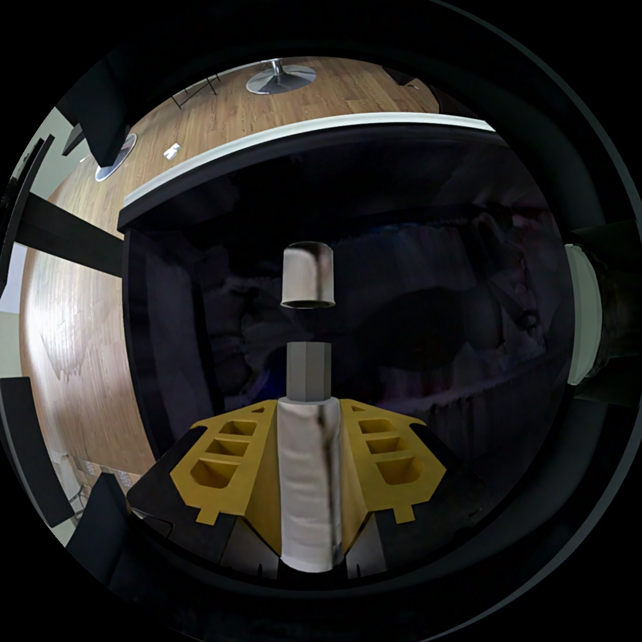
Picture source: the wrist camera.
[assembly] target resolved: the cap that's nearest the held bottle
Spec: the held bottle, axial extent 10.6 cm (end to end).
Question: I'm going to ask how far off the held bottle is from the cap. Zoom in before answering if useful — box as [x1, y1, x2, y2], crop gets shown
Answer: [160, 260, 400, 500]
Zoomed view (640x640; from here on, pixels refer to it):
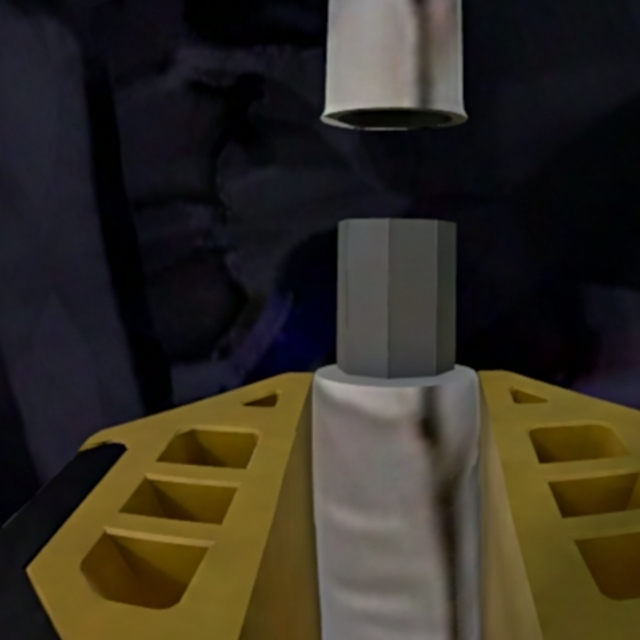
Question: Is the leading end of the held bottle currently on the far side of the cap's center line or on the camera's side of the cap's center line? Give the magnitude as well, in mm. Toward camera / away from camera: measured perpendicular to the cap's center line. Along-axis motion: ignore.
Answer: 7.1 mm to the camera's side
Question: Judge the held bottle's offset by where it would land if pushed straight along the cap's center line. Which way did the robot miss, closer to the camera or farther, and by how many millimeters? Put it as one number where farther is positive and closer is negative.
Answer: -7.1 mm
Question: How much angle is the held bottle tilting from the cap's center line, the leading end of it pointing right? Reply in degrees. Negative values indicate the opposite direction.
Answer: 0
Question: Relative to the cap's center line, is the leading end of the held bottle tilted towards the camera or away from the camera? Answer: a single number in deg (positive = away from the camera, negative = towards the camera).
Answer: 4
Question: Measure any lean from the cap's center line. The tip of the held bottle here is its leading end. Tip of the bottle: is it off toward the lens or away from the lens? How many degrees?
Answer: Away from the lens, 4°
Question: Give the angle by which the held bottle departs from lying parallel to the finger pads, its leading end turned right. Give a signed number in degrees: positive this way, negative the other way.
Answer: 0
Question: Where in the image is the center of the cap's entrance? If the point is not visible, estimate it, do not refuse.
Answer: (394, 119)
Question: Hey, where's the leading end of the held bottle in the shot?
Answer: (396, 221)
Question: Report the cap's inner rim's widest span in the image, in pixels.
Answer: 115
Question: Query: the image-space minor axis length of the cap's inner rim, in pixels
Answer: 18
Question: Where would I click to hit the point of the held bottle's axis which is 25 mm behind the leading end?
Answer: (396, 389)
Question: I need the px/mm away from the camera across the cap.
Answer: 1.0
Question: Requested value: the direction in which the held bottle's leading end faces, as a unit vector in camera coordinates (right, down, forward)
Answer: [0.00, -0.99, 0.17]
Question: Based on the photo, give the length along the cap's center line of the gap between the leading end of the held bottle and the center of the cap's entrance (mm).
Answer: 16.3
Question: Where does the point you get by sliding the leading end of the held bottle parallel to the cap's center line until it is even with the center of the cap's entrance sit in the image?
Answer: (396, 112)
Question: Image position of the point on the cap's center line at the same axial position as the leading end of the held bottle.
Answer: (394, 221)
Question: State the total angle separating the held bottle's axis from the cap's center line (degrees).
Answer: 5
